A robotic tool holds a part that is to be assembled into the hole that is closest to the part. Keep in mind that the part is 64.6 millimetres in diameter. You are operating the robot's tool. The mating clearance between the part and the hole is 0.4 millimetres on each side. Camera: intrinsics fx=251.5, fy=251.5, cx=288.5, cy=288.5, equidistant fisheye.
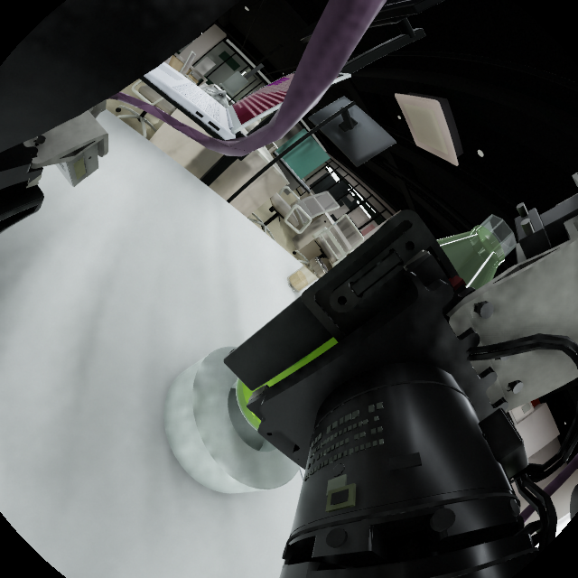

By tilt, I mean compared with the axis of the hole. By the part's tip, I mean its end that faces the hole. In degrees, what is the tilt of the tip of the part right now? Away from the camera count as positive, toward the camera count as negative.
+2°

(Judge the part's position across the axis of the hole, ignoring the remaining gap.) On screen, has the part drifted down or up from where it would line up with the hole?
Up

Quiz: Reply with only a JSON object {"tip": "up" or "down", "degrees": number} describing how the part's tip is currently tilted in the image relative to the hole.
{"tip": "down", "degrees": 3}

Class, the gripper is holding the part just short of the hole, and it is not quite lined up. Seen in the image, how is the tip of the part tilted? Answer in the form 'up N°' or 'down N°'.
down 3°
